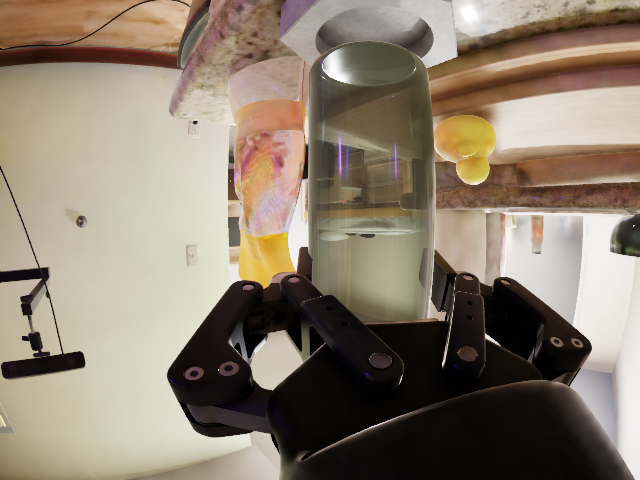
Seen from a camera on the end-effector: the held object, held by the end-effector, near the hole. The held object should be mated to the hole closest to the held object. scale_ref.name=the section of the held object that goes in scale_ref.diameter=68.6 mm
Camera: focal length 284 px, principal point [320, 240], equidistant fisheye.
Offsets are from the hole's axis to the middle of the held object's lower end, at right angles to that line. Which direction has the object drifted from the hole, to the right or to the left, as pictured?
It has drifted to the left.

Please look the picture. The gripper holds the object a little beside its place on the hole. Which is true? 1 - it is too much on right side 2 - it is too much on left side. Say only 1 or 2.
2

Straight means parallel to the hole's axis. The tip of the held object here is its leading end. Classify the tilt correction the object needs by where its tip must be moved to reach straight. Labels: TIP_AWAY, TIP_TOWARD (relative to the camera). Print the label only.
TIP_AWAY

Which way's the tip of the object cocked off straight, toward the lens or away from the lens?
Toward

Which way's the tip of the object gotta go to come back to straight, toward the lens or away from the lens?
Away
